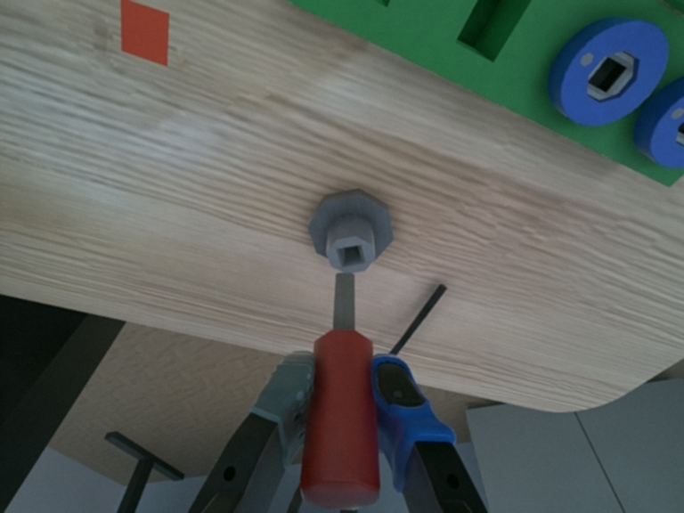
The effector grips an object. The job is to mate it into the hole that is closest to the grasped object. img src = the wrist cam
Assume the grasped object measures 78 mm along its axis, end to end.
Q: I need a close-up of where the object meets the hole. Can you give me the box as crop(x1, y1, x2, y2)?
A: crop(210, 120, 450, 360)
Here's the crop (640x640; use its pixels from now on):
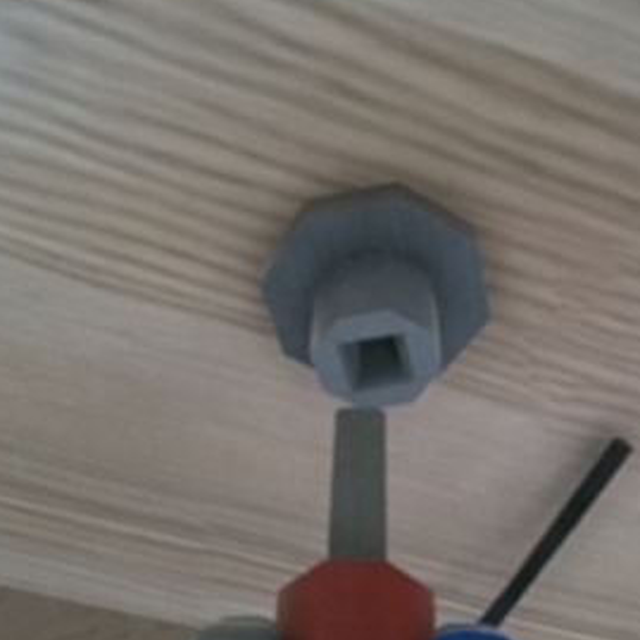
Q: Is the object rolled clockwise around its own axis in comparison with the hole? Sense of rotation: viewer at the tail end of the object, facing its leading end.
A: Yes
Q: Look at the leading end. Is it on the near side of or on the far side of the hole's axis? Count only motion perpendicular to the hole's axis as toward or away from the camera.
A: Near side
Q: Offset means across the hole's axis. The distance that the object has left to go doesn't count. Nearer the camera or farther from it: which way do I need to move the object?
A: Farther from it.
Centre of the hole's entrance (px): [376, 363]
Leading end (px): [360, 421]
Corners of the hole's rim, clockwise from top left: [338, 344], [400, 333], [412, 381], [352, 390]
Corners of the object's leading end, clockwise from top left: [336, 403], [384, 403], [384, 438], [338, 438]
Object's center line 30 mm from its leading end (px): [357, 578]
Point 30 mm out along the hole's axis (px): [376, 474]
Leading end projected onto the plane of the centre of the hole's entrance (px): [363, 281]
